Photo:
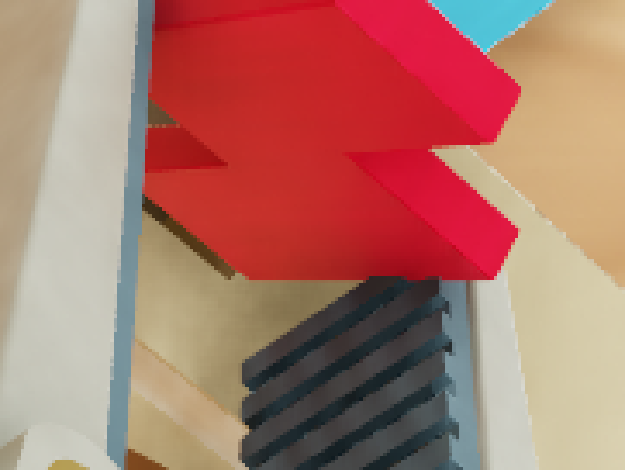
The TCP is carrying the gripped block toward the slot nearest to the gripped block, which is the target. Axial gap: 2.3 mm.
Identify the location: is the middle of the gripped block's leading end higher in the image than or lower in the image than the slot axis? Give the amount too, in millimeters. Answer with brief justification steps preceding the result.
Leading end at (198, 205), slot at (183, 198)
Gap along the axis ≈ 2.3 mm
Pushed straight in, it lands at (183, 200)
Its miss has a component of 1.7 px toward the bottom of the picture
Scale that way ≈ 12.74 px/mm
Offset = 1.7 / 12.74 = 0.1 mm
So: lower, 0.1 mm
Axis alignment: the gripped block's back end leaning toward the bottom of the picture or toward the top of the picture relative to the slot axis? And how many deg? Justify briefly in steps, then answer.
Leading end at (198, 205)
30 mm back along its center line: (440, 193)
If it were straight, that would be at (426, 273)
The difference has a component of 80.3 px toward the top of the picture
At about 14.66 px/mm, that's 80.3 / 14.66 = 5.5 mm
Its back end leans asin(5.5 / 30) = 11° that way, so its leading end points toward the bottom of the picture
So: up, 11°
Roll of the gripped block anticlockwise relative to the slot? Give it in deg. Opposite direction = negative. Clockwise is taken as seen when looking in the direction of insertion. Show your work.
Across its leading end, its midline runs from (184, 228) to (211, 181)
Matched to the slot, that would run from (185, 229) to (211, 181)
So it's rolled about 1° clockwise
So: -1
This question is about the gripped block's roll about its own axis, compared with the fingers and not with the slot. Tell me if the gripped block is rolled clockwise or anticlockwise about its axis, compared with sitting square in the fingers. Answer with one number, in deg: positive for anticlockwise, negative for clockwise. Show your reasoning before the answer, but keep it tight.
Across its leading end, its midline runs from (184, 228) to (211, 181)
Square in the fingers, that would run from (184, 228) to (212, 181)
So it's rolled about 0°
So: 0
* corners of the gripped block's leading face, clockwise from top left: (145, 126), (276, 235), (249, 282), (117, 173)
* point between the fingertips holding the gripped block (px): (205, 190)
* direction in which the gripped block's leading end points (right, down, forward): [-0.50, 0.01, 0.87]
